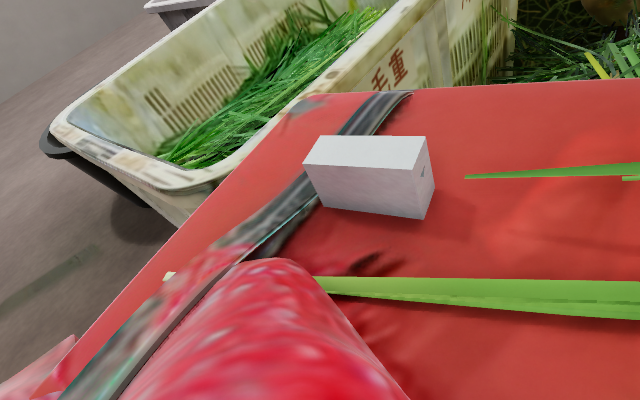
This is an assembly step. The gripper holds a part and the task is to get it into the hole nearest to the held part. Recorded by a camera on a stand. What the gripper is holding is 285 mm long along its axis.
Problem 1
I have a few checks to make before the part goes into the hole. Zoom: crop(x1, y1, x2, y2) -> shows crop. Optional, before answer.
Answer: crop(390, 90, 620, 320)
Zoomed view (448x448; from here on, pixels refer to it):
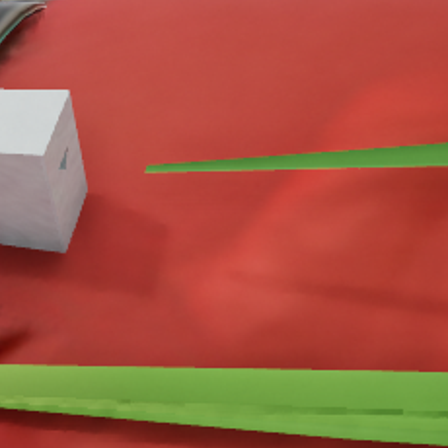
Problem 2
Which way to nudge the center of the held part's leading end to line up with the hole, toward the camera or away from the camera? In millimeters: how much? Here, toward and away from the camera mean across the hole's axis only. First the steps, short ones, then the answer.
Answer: Leading end at x=146, y=169, hole at x=64, y=163
Gap along the axis ≈ 15.8 mm
Pushed straight in, it lands at x=58, y=164
Its miss has a component of 5.7 px toward the camera
Scale that way ≈ 1.56 px/mm
Offset = 5.7 / 1.56 = 3.7 mm
Final answer: Away, 3.7 mm
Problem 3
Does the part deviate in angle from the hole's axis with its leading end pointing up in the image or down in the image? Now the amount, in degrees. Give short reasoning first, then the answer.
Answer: Leading end at x=146, y=169
30 mm back along its center line: x=349, y=161
If it were straight, that would be at x=348, y=182
The difference has a component of 20.9 px up in the image
At about 6.54 px/mm, that's 20.9 / 6.54 = 3.2 mm
Its back end leans asin(3.2 / 30) = 6° that way, so its leading end points down in the image
Final answer: Down, 6°
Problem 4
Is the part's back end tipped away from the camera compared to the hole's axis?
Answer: No
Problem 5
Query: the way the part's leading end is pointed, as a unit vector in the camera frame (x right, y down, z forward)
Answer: [-0.79, 0.01, 0.61]
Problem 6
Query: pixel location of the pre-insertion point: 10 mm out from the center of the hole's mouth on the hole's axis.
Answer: x=117, y=166
